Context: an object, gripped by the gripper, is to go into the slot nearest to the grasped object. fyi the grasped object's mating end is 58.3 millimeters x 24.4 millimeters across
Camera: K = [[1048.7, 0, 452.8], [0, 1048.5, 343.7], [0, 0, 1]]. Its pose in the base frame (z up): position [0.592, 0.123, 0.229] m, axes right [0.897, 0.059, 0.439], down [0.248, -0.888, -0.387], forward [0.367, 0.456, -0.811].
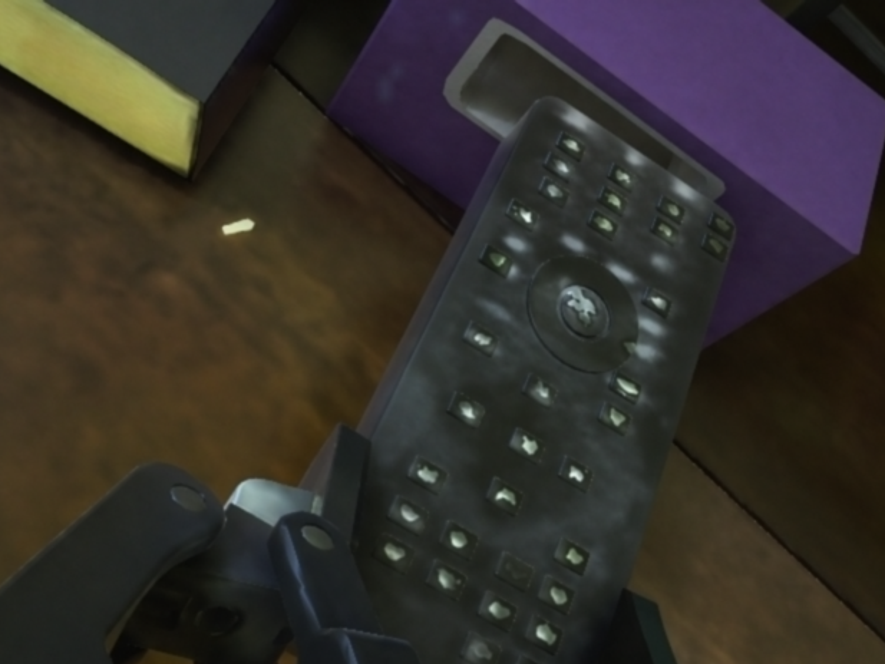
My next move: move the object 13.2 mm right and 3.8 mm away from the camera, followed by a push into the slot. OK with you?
Not yet. That move goes the wrong way. Tilt the object's tail end 2.5 degrees towards the camera, pivoting on its leading end. Move the object 13.2 mm left and 3.8 mm away from the camera. Then push it straight in.
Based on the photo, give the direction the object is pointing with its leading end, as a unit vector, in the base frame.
[0.32, 0.95, 0.04]
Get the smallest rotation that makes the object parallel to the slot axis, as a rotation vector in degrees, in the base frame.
[-2, 1, -2]
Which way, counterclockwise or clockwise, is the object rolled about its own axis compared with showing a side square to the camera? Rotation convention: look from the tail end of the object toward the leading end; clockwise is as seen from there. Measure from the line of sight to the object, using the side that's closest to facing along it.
clockwise
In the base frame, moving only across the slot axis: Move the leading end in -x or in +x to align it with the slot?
-x
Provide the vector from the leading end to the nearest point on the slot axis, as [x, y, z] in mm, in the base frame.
[-10.8, 4.1, -7.3]
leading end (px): [620, 177]
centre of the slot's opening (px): [579, 139]
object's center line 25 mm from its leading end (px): [590, 251]
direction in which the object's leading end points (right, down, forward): [0.36, -0.77, 0.52]
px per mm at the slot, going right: 3.9
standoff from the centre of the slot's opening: 10.3 mm
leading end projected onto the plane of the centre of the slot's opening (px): [631, 150]
